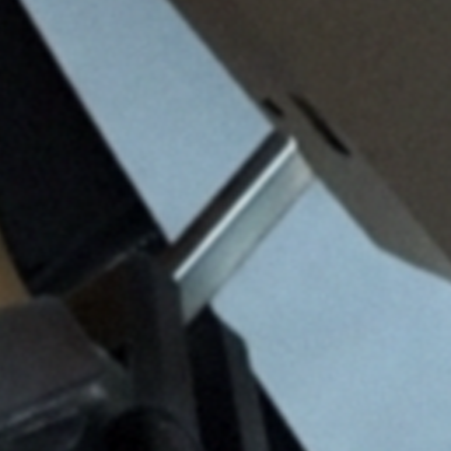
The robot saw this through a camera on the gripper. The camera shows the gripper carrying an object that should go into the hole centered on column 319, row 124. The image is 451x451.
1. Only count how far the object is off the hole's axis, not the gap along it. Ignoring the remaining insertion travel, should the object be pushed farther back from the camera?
Yes.

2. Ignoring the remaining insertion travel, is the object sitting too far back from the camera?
No.

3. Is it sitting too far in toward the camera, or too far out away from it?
Too far in toward the camera
